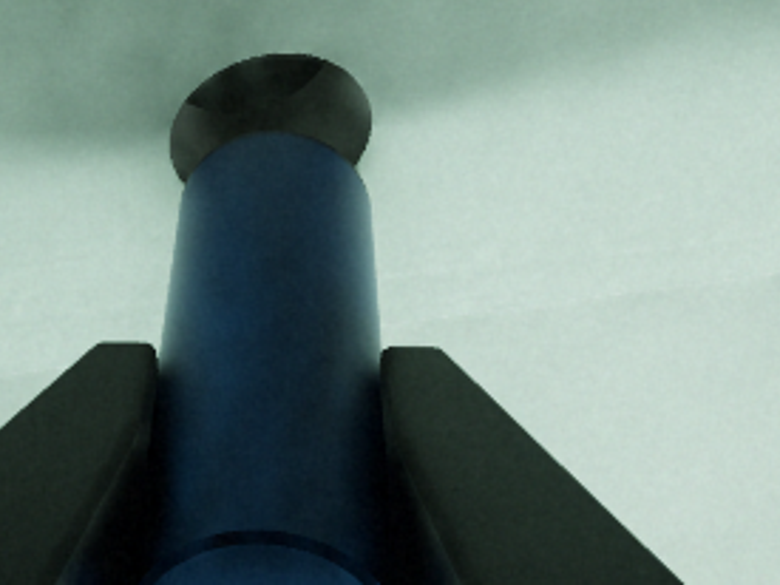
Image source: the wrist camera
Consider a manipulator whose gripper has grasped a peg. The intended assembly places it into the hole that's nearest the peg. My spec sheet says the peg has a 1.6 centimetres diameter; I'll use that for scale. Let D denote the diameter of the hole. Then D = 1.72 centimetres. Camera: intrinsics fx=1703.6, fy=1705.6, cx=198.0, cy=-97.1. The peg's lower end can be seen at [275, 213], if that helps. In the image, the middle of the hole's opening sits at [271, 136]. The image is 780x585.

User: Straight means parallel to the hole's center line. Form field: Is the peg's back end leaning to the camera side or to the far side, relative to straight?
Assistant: The back end leans 16° to the camera side.

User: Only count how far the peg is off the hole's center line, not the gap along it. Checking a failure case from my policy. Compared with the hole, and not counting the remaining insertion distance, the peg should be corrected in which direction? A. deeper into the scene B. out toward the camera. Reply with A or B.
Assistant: B

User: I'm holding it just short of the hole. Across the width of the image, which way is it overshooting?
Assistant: To the left.

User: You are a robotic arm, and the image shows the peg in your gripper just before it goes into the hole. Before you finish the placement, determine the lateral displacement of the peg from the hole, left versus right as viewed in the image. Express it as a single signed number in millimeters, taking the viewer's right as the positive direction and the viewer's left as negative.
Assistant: -1.5 mm
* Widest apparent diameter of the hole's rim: 205 px
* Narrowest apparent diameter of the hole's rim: 152 px
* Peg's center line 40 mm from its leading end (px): [264, 540]
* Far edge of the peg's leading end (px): [294, 295]
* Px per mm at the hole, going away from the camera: 8.9
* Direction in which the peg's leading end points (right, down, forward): [0.06, -0.33, 0.94]
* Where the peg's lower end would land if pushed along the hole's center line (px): [264, 173]
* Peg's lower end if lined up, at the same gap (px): [283, 175]
